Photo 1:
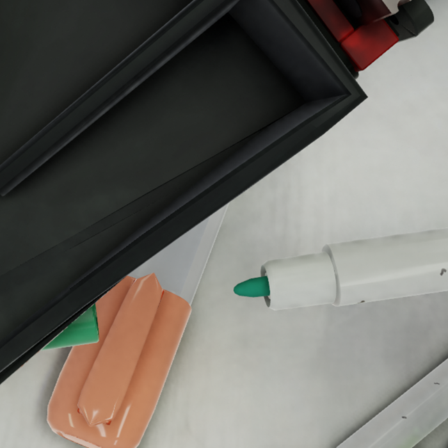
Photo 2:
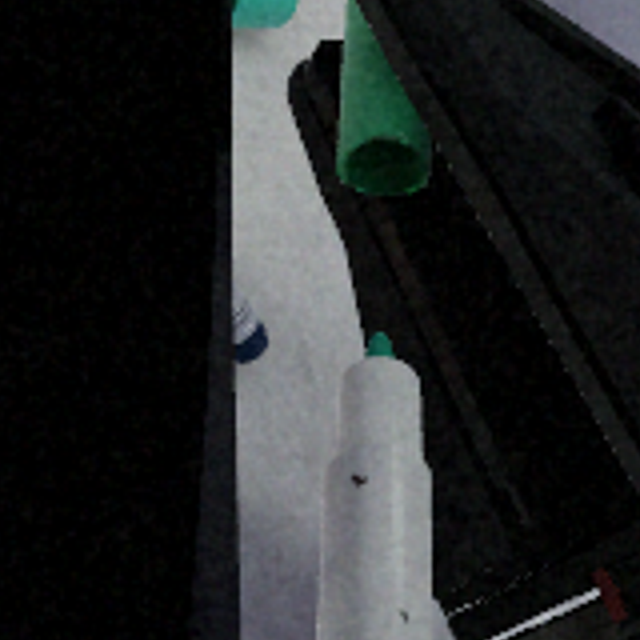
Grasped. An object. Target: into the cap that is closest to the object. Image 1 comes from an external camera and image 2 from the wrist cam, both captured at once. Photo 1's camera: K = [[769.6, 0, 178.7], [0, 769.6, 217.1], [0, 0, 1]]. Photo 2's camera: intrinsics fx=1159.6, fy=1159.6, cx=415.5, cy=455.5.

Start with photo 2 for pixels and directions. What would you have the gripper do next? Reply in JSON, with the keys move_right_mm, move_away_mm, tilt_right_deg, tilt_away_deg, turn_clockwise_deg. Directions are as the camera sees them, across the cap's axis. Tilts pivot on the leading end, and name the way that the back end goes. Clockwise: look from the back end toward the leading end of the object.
{"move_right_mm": 0.0, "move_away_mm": -0.2, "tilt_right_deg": -1, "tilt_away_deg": 1, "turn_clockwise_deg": 0}
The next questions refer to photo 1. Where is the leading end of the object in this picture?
[233, 290]
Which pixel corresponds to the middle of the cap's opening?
[95, 310]
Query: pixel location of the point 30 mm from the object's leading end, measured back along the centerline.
[390, 268]
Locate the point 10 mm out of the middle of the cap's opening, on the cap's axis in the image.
[149, 303]
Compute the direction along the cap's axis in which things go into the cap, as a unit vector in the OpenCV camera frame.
[-0.99, 0.13, -0.09]
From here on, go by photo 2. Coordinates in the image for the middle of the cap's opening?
[384, 167]
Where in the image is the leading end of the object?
[380, 333]
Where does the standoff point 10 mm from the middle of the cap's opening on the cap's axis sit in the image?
[382, 228]
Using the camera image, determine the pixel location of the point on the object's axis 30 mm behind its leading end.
[377, 566]
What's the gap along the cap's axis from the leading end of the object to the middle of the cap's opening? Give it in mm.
25.7 mm
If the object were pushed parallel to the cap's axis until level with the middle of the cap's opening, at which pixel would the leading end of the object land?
[384, 168]
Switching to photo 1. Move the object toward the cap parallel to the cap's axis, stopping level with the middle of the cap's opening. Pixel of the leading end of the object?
[95, 310]
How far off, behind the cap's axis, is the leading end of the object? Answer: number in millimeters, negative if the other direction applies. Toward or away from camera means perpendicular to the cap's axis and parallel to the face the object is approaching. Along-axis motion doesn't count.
0.1
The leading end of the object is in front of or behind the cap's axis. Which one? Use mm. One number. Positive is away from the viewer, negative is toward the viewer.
0.1
